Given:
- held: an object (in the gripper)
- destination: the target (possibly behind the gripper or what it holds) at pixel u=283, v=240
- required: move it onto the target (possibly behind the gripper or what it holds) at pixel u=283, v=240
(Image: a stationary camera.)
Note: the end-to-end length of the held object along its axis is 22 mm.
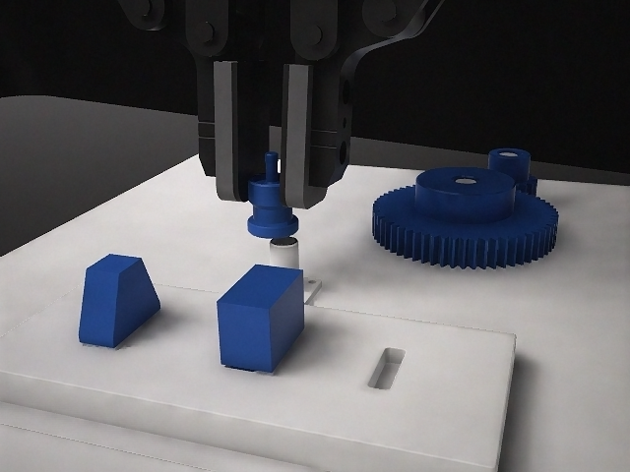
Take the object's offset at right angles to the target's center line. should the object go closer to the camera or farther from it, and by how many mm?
closer to the camera, 1 mm
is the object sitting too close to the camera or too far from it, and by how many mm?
too far from the camera, 1 mm
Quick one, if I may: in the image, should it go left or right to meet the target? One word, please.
right
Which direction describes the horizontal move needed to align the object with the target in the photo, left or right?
Right
